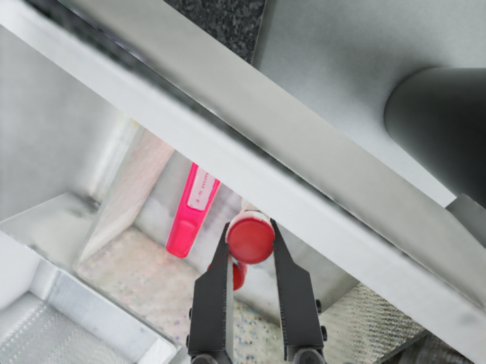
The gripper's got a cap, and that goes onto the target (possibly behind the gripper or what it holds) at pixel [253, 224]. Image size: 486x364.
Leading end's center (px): (251, 233)
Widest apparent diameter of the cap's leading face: 46 px
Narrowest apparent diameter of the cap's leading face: 44 px
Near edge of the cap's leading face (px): (258, 211)
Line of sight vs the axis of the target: 32°
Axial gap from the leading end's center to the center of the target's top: 8 mm
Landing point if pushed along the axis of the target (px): (254, 224)
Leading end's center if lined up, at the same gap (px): (250, 232)
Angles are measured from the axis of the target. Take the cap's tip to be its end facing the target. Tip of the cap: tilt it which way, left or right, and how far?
4° to the right
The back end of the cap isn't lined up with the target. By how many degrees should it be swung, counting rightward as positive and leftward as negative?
-4°
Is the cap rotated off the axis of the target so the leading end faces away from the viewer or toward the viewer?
Away
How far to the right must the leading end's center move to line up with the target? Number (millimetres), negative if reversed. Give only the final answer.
0
